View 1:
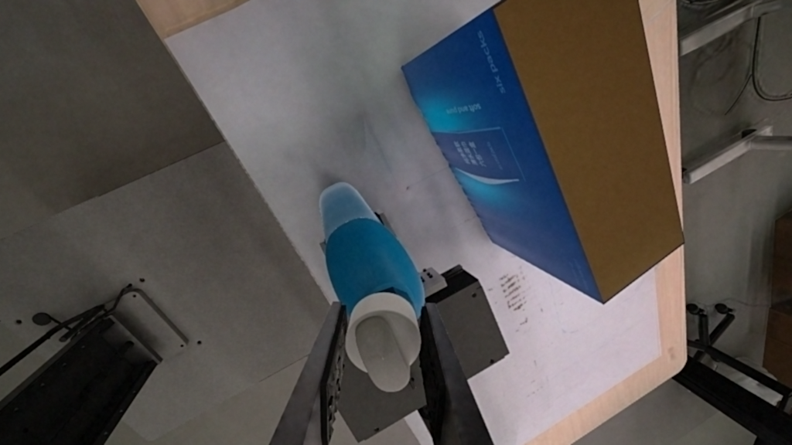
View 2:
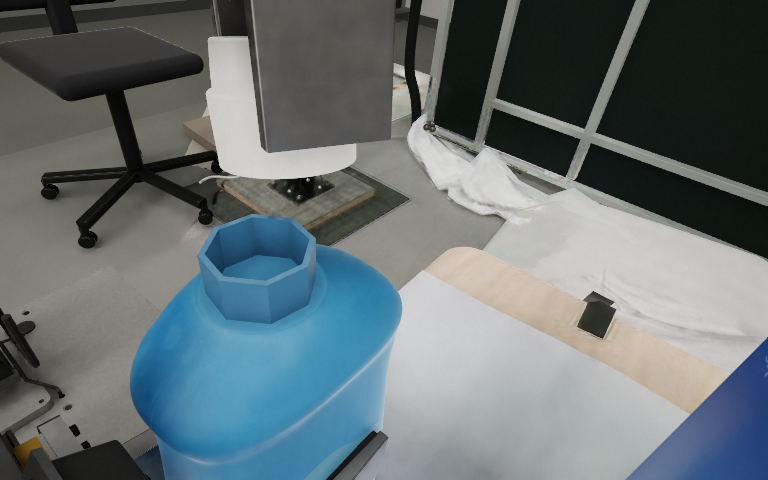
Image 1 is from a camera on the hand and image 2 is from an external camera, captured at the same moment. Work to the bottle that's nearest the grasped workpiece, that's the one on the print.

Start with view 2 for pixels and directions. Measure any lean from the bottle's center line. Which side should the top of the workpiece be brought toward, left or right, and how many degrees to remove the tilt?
Right, 2°
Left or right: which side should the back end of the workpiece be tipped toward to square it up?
Right
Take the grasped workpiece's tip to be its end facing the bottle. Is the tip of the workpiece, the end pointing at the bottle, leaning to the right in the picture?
Yes
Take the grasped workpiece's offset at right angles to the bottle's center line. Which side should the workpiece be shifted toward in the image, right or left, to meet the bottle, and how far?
Left, 8 mm
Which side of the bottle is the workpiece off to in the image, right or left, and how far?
Right, 8 mm
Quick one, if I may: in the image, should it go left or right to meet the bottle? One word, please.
left
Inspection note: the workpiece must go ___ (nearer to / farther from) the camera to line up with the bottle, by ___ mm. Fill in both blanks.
Nearer to, 13 mm
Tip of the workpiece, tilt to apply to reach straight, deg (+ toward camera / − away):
-13°
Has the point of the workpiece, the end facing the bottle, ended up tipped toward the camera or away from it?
Toward the camera
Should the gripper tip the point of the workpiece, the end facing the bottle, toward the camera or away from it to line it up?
Away from it
